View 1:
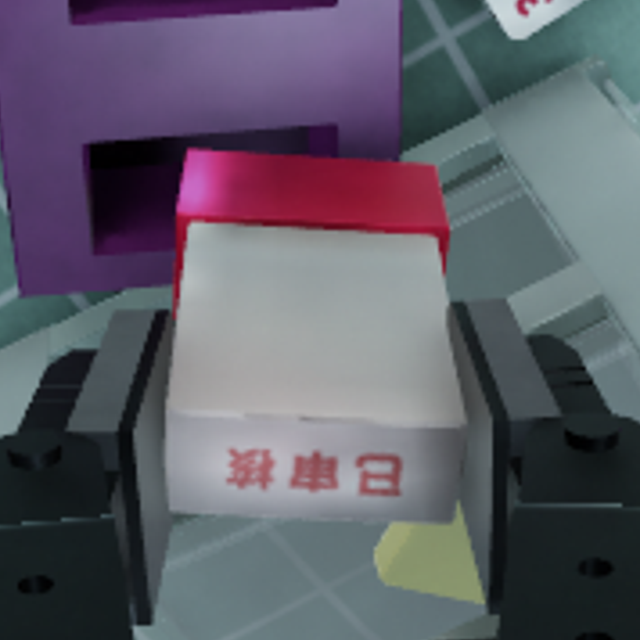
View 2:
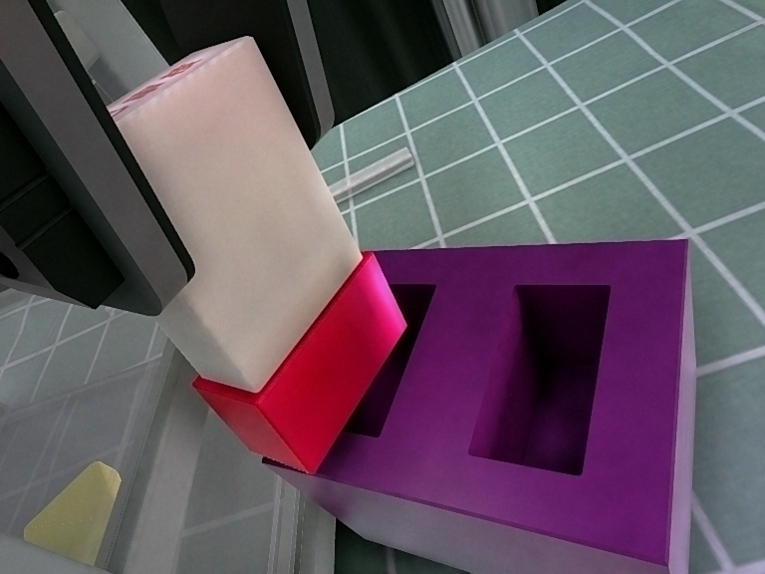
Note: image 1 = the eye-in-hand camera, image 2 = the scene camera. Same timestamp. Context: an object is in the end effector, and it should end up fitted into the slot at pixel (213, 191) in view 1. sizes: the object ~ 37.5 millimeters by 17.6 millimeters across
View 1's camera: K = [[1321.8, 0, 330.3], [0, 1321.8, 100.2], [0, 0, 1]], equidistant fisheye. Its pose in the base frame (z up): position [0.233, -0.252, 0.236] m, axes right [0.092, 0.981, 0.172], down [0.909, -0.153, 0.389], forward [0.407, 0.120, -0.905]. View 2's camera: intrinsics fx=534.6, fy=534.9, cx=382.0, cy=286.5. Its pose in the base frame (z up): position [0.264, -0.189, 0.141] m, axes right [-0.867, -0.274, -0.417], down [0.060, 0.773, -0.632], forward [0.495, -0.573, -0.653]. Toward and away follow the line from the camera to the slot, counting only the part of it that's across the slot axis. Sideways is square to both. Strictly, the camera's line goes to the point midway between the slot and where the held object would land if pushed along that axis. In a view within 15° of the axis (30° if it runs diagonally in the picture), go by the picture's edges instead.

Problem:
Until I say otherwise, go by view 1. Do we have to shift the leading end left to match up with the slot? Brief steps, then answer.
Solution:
Leading end at (307, 207), slot at (213, 191)
Gap along the axis ≈ 7.9 mm
Pushed straight in, it lands at (300, 184)
Its miss has a component of 85.3 px right
Scale that way ≈ 6.37 px/mm
Offset = 85.3 / 6.37 = 13.4 mm
=> yes
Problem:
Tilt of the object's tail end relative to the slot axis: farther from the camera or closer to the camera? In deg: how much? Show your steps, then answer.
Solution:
If it were straight, the object would be seen about 29° from end-on
It's seen about 27° from end-on
Its tail end leans 29 - 27 = 2° closer to the camera, so its leading end points farther from the camera
=> 2 degrees closer
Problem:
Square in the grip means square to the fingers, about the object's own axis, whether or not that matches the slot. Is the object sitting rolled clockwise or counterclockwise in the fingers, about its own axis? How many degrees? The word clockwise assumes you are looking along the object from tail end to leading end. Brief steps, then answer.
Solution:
Across its leading end, its midline runs from (184, 199) to (430, 214)
Square in the fingers, that would run from (185, 211) to (430, 203)
So it's rolled about 6° clockwise
=> 6 degrees clockwise
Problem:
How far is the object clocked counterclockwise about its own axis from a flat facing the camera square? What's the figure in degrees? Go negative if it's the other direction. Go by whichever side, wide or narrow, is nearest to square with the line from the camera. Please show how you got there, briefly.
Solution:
Across its leading end, its midline runs from (184, 199) to (430, 214)
Square to the camera, that would run from (185, 210) to (430, 204)
So it's rolled about 5° clockwise
=> -5
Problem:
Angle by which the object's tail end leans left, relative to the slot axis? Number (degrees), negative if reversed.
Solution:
8
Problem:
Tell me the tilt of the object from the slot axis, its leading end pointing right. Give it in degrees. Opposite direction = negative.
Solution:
8
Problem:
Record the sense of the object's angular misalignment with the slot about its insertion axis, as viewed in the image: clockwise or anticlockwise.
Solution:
clockwise
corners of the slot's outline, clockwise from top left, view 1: (80, 143), (338, 123), (339, 235), (92, 256)
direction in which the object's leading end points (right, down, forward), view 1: [-0.03, -0.39, 0.92]
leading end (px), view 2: (332, 385)
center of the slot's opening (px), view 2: (373, 351)
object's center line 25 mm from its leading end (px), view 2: (276, 297)
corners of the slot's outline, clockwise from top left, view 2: (368, 284), (437, 284), (379, 438), (303, 423)
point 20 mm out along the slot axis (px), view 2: (331, 297)
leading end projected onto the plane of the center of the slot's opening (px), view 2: (350, 404)
